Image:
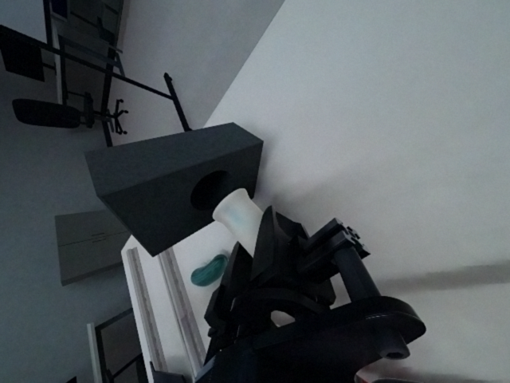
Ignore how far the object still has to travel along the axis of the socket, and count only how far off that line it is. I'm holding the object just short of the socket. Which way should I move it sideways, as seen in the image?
Left.
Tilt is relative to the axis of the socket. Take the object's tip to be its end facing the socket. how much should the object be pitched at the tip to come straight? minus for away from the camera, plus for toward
-13.2°
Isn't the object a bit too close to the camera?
No
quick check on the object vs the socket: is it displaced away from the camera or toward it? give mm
away from the camera, 9 mm
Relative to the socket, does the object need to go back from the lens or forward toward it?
Forward toward the lens, 9 mm.
